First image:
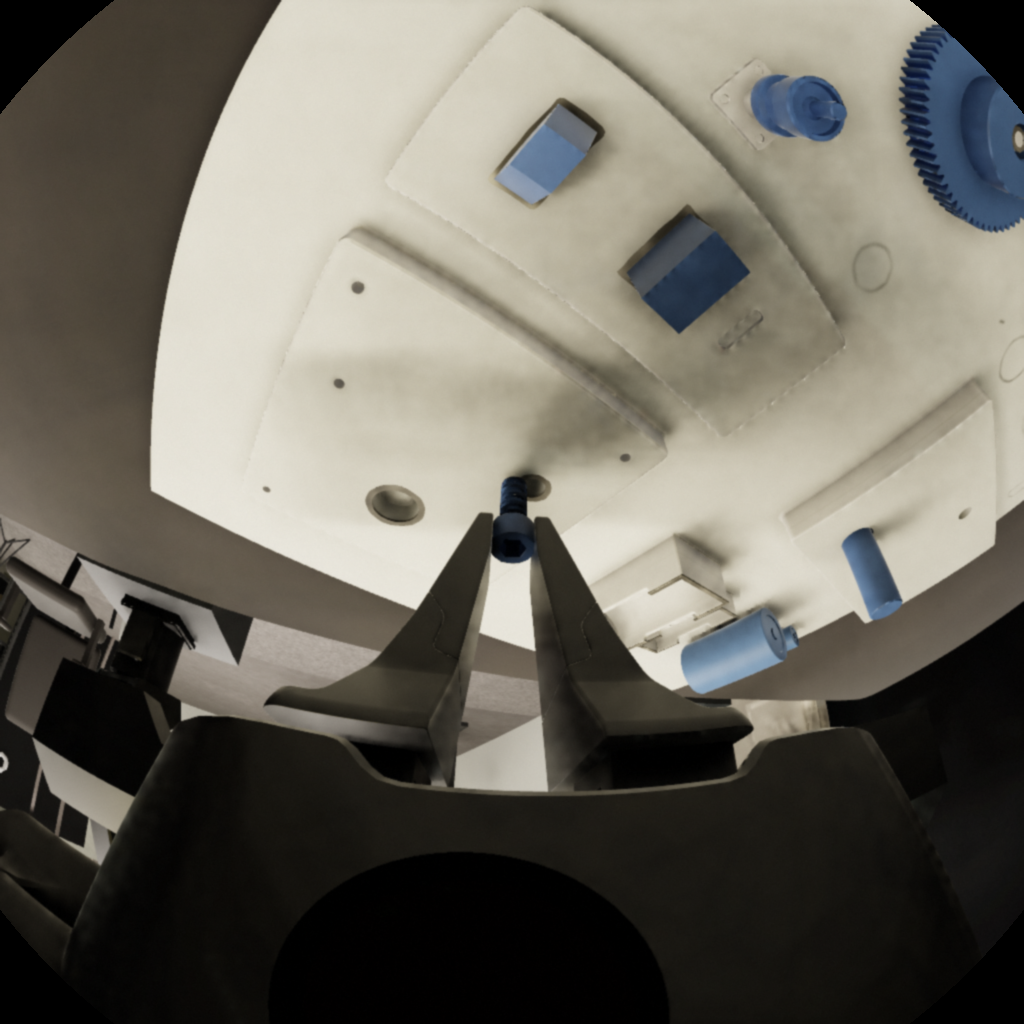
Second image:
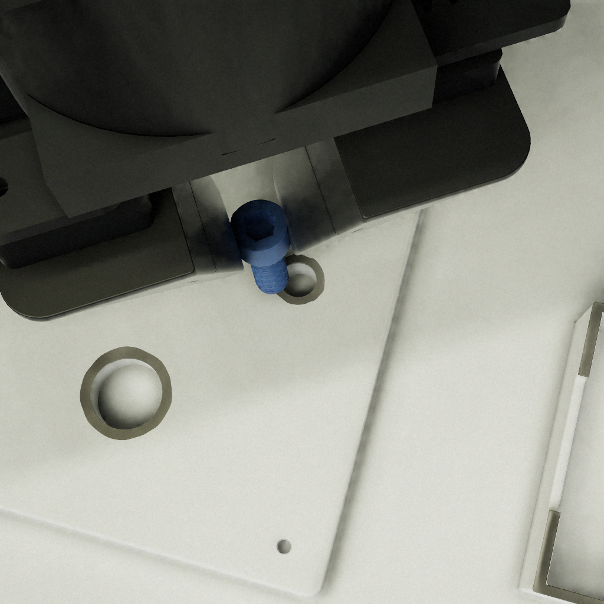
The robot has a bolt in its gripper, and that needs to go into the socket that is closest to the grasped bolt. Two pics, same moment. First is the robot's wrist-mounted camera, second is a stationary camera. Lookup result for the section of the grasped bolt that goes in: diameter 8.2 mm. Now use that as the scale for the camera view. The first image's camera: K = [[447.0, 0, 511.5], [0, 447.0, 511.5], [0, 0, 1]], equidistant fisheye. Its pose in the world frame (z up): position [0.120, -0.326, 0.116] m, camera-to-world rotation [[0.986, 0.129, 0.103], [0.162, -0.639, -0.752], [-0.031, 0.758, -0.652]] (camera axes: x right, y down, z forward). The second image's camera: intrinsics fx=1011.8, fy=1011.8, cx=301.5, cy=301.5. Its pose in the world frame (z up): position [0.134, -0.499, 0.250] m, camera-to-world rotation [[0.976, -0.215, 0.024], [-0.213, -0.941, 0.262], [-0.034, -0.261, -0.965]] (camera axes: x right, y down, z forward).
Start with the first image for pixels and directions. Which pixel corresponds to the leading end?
(514, 485)
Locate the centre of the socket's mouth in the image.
(532, 488)
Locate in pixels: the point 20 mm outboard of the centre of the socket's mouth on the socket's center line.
(531, 537)
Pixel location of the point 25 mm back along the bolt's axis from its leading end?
(512, 540)
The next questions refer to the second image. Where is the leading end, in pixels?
(272, 278)
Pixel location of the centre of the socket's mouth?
(298, 279)
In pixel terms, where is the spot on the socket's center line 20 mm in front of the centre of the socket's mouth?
(295, 254)
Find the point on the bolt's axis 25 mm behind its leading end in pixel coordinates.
(260, 231)
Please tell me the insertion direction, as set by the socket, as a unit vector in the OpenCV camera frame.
[0.03, 0.26, 0.96]
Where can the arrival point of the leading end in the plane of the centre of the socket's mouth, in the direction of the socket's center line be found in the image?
(272, 279)
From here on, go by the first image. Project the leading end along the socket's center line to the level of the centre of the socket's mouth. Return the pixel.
(514, 483)
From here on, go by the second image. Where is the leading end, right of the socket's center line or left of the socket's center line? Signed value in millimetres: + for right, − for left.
-6
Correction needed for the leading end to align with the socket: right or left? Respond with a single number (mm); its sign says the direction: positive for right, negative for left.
6
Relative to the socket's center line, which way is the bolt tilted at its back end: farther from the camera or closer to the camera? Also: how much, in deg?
Farther, 8°
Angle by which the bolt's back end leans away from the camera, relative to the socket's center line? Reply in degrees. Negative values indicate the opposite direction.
8
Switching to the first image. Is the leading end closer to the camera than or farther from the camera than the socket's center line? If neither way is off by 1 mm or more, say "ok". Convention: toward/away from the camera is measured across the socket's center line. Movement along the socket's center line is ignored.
Closer
